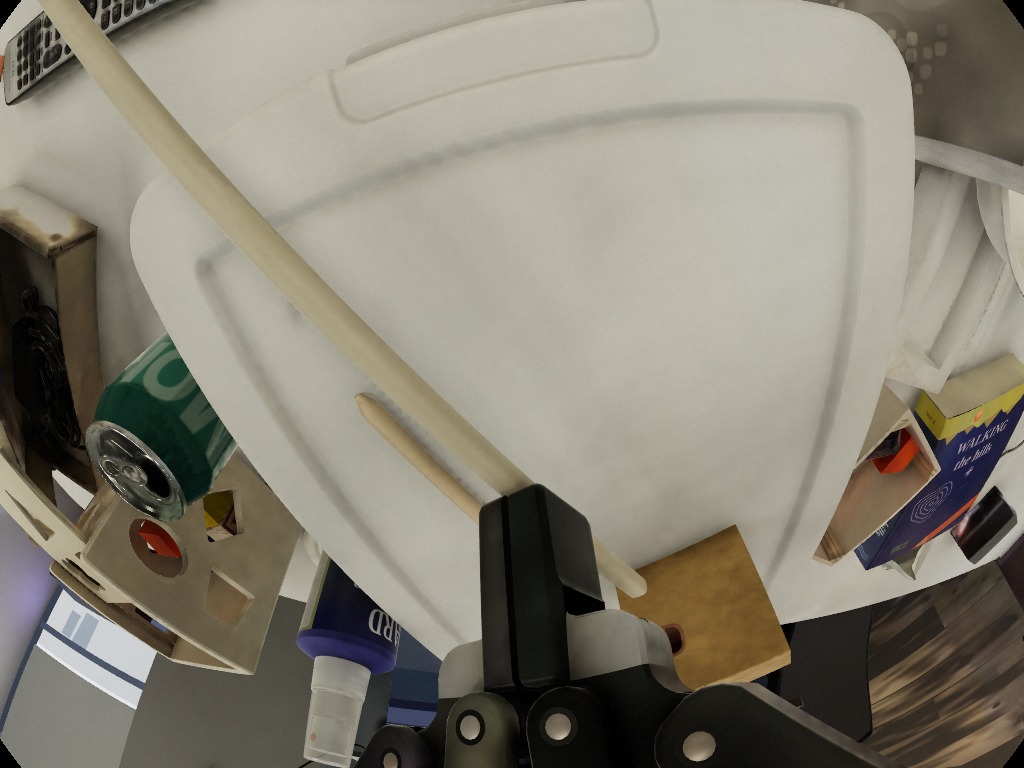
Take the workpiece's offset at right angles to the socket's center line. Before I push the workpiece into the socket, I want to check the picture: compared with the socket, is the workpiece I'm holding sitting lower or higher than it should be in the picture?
higher
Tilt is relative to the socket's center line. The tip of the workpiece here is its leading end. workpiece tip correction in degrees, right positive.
-4
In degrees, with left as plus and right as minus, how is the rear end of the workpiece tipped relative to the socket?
+4°
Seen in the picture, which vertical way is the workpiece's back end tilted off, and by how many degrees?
Down, 3°
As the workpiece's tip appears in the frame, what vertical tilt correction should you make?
Tip tilted down
